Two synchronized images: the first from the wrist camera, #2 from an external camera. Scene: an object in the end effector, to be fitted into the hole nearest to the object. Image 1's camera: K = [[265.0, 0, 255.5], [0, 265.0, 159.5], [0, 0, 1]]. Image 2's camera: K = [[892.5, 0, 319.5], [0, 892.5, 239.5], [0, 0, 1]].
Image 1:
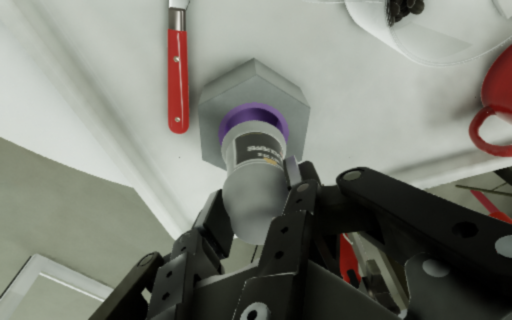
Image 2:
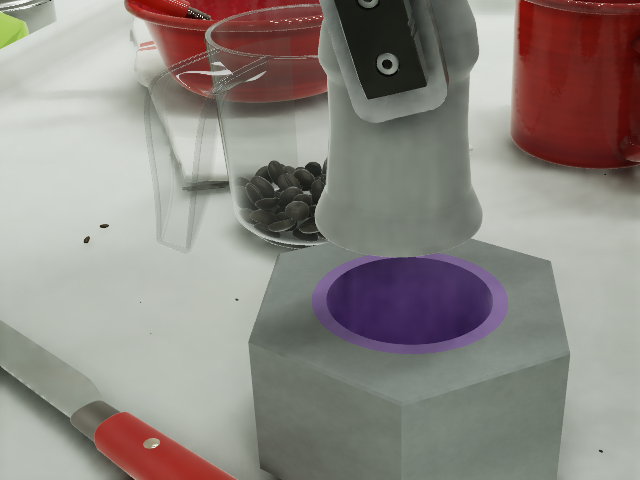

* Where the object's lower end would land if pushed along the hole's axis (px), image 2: (398, 295)
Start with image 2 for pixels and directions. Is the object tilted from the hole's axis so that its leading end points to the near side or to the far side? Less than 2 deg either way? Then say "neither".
neither
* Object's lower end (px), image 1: (253, 149)
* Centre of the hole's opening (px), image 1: (253, 135)
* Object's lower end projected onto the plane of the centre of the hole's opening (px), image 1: (252, 132)
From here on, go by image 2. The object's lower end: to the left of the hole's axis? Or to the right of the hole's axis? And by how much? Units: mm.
Left, 3.0 mm
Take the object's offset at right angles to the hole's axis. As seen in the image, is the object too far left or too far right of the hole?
Too far left
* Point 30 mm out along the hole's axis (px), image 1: (255, 157)
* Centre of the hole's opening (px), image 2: (408, 297)
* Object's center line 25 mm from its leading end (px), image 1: (255, 170)
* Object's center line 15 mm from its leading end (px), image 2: (398, 167)
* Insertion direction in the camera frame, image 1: [-0.05, -0.57, 0.82]
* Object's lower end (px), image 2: (398, 219)
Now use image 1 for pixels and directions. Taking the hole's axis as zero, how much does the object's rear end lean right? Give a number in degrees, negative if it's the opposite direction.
0
